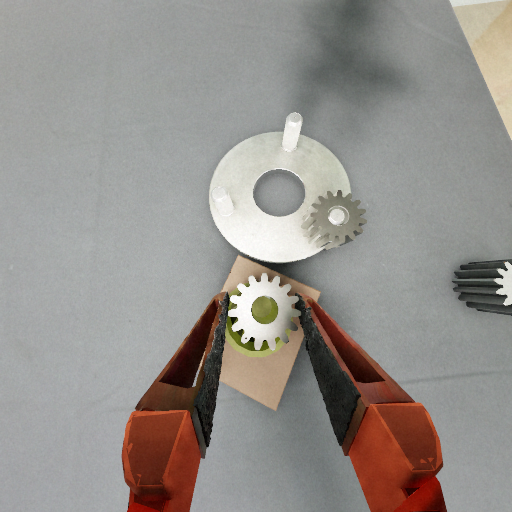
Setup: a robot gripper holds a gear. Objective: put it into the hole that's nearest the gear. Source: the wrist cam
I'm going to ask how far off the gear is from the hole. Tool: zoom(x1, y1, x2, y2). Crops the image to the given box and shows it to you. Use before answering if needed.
zoom(200, 240, 340, 380)
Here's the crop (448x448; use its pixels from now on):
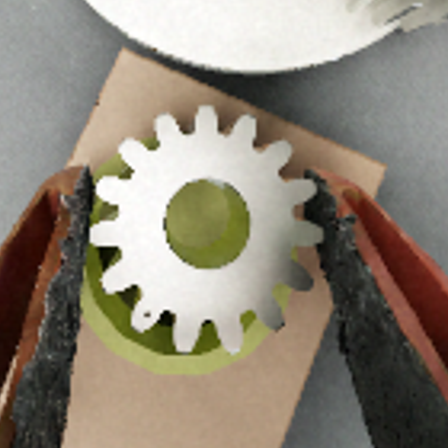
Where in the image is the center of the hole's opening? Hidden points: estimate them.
[180, 249]
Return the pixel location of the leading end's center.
[196, 212]
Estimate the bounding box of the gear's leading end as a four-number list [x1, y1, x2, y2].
[103, 120, 286, 313]
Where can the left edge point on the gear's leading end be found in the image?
[103, 212]
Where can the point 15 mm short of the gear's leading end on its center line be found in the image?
[202, 217]
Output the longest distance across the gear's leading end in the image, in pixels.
193
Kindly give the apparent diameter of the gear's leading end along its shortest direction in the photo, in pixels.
182
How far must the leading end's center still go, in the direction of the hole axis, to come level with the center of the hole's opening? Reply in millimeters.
Unclear from nearly end-on: roughly 0 to 5 mm. A side view would help.
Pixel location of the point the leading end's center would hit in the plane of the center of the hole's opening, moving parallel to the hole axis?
[196, 210]
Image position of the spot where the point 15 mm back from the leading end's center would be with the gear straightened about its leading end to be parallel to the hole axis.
[197, 225]
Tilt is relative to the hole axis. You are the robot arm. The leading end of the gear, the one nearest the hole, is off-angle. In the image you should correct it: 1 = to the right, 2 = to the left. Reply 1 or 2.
1
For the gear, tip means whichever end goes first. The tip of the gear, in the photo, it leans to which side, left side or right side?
left
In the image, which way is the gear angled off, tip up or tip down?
Tip down
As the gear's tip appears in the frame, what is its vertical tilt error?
Tip tilted down
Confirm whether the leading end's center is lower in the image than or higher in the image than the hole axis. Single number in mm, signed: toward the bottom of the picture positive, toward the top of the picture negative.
-9
